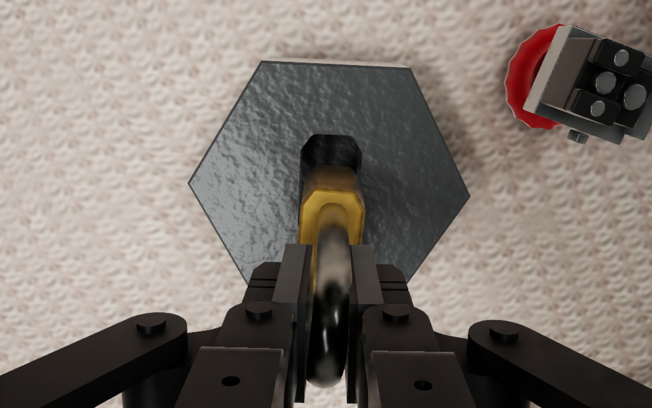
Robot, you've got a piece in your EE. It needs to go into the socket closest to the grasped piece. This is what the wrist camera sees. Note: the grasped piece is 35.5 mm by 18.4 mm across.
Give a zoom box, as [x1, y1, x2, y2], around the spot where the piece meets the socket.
[110, 0, 500, 390]
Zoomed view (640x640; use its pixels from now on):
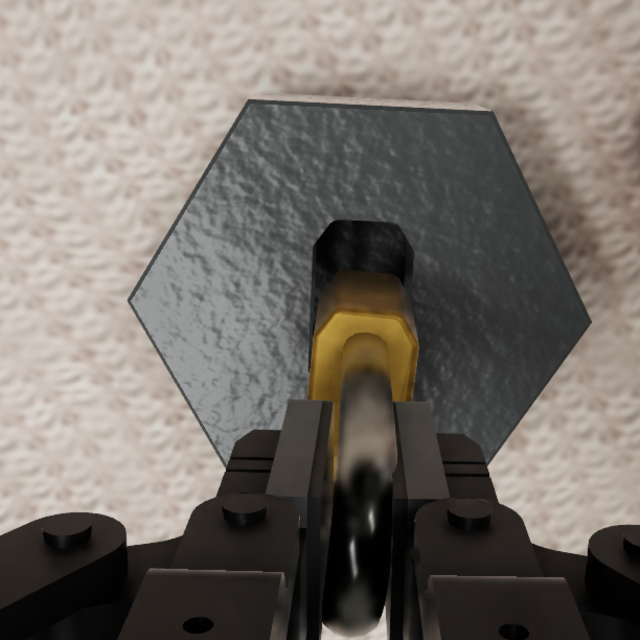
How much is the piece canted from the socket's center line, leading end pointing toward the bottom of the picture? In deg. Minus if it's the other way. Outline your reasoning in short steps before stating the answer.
Leading end at (358, 355)
50 mm back along its center line: (358, 449)
If it were straight, that would be at (360, 443)
The difference has a component of 6.4 px toward the bottom of the picture
At about 5.94 px/mm, that's 6.4 / 5.94 = 1.1 mm
Its back end leans asin(1.1 / 50) = 1° that way, so its leading end points toward the top of the picture
So: -1
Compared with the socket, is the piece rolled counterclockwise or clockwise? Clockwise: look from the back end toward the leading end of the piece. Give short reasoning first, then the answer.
Across its leading end, its midline runs from (314, 350) to (403, 359)
Matched to the socket, that would run from (313, 352) to (403, 357)
So it's rolled about 3° clockwise
So: clockwise
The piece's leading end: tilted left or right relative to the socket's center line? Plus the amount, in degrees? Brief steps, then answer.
Leading end at (358, 355)
50 mm back along its center line: (358, 449)
If it were straight, that would be at (360, 443)
The difference has a component of 1.9 px left
At about 6.34 px/mm, that's 1.9 / 6.34 = 0.3 mm
Its back end leans asin(0.3 / 50) = 0° that way
So: 0°
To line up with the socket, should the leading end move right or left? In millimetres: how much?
0.3 mm right
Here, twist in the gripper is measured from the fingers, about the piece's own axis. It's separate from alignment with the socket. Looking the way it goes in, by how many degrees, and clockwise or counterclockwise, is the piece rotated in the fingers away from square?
It's rotated 5° clockwise away from square.
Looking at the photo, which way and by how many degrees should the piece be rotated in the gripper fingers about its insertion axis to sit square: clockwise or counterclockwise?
counterclockwise, 5°
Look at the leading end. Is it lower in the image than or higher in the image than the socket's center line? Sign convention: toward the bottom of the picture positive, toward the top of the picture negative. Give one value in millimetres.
8.4
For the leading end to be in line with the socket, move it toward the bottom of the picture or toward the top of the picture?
up
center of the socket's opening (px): (360, 312)
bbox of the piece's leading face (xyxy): [309, 269, 409, 437]
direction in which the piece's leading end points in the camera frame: [0.00, -0.28, 0.96]
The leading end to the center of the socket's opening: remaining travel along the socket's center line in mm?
Hard to tell when looking along the axis: about 0 to 6 mm. A look from the side would settle it.
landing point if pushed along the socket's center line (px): (358, 351)
